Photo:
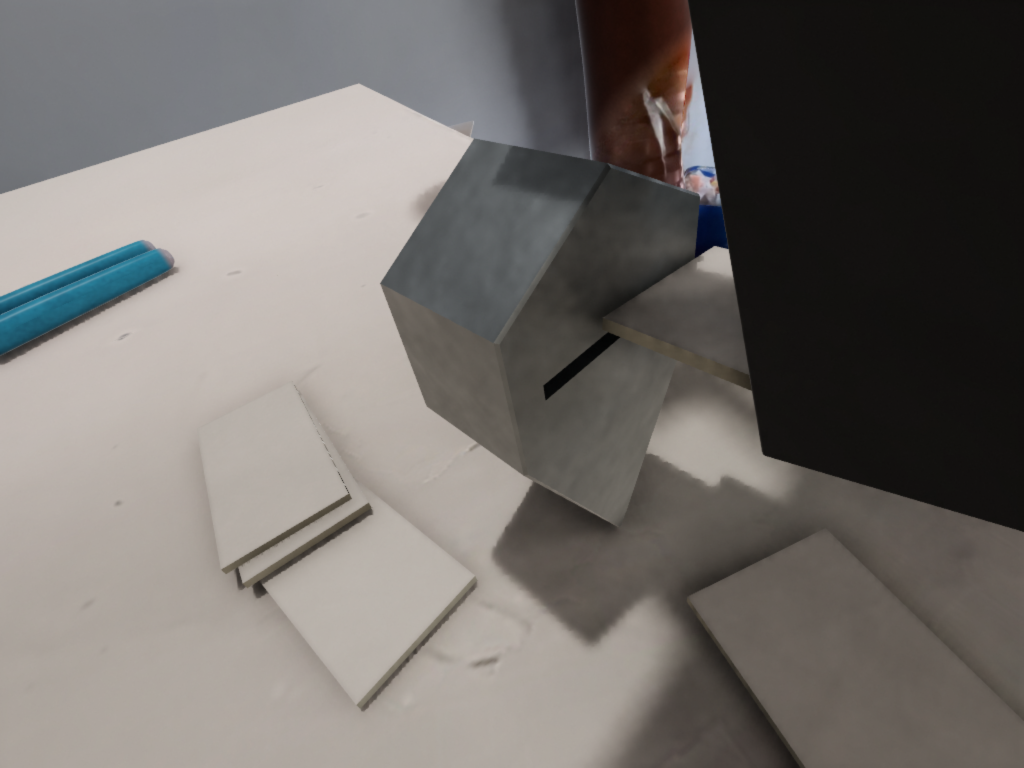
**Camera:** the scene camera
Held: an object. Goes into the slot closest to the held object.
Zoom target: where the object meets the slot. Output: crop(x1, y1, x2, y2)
crop(440, 110, 840, 510)
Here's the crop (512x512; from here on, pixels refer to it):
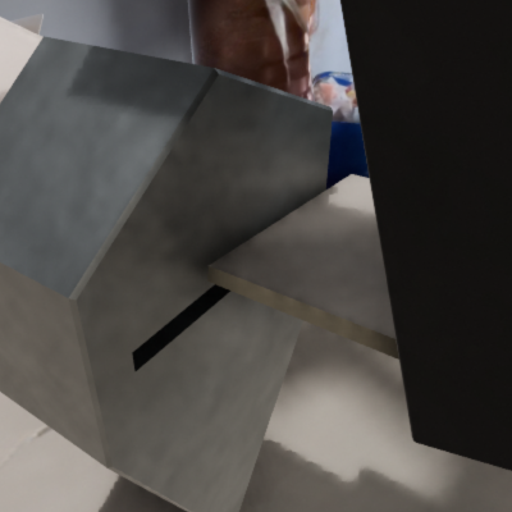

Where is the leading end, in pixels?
(286, 222)

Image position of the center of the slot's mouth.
(224, 286)

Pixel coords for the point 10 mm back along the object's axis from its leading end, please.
(351, 243)

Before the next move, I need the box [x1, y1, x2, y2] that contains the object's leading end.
[207, 173, 351, 281]

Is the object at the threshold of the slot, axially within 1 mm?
yes

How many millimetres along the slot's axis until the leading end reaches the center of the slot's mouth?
0.8 mm

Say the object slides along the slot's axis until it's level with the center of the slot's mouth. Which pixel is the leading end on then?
(281, 220)

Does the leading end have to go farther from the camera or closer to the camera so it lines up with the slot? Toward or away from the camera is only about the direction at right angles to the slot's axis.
closer

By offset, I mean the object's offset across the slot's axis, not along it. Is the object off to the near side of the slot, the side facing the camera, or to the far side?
far

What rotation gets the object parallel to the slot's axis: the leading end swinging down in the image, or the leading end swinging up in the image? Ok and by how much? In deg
up, 1°

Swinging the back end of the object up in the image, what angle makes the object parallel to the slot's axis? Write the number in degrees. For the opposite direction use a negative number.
-1

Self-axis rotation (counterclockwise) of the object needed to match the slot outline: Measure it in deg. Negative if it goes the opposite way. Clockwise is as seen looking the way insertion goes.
7
